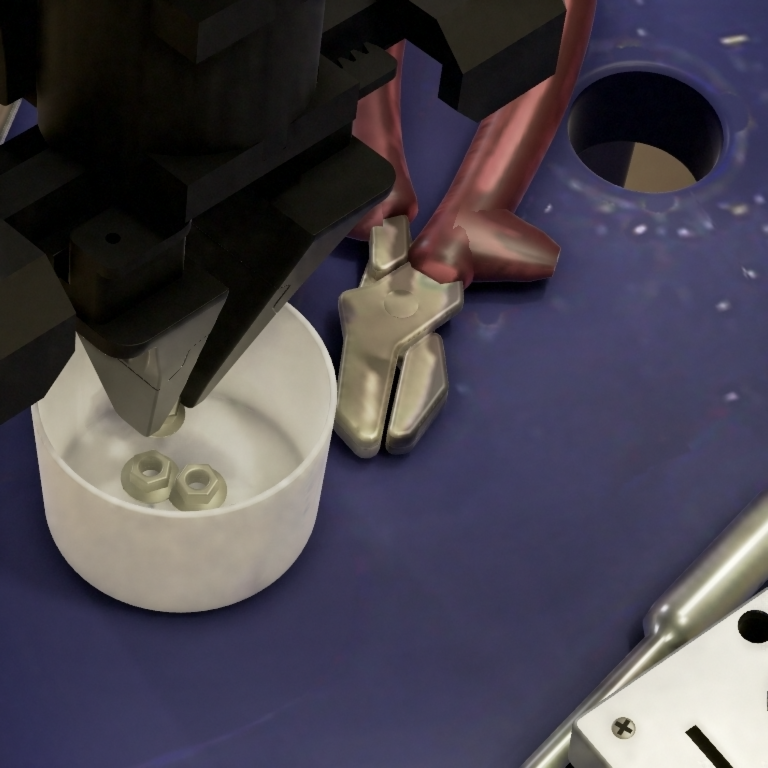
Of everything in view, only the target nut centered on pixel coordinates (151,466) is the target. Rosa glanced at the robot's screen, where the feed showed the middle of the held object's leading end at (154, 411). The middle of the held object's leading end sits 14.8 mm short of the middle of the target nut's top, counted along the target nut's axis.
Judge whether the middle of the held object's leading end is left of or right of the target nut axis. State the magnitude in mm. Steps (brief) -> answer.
Lower end at (154, 411), target nut at (151, 466)
Gap along the axis ≈ 14.8 mm
Pushed straight on, it lands at (153, 447)
Its miss has a component of 2.5 px right
Scale that way ≈ 4.32 px/mm
Offset = 2.5 / 4.32 = 0.6 mm
Final answer: Right, 0.6 mm

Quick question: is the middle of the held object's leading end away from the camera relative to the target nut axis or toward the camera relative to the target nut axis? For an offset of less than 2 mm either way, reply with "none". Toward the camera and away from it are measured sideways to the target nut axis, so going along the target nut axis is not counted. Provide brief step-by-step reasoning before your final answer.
Lower end at (154, 411), target nut at (151, 466)
Gap along the axis ≈ 14.8 mm
Pushed straight on, it lands at (153, 447)
Its miss has a component of 18.9 px away from the camera
Scale that way ≈ 3.59 px/mm
Offset = 18.9 / 3.59 = 5.3 mm
Final answer: Away

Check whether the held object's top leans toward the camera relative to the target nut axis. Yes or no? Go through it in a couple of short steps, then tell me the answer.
Lower end at (154, 411)
10 mm back along its center line: (165, 390)
If it were straight, that would be at (155, 386)
The difference has a component of 2.8 px toward the camera
At about 3.64 px/mm, that's 2.8 / 3.64 = 0.8 mm
Its top leans asin(0.8 / 10) = 5° that way, so its lower end points away from the camera
Final answer: Yes
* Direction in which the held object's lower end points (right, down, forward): [-0.31, 0.49, 0.82]
